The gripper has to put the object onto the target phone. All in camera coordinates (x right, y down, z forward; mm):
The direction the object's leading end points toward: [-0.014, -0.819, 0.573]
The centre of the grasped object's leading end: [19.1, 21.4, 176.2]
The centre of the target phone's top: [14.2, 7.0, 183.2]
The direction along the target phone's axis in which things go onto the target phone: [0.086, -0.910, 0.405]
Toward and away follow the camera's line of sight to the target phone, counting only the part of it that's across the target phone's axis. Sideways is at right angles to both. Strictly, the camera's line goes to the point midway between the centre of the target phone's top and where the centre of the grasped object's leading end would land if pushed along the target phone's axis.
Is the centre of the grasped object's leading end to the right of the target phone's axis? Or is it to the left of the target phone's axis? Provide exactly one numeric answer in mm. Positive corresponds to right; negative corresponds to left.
6.3
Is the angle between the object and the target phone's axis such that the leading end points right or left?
left
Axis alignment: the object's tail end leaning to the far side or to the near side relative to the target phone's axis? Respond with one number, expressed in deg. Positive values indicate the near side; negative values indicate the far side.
11
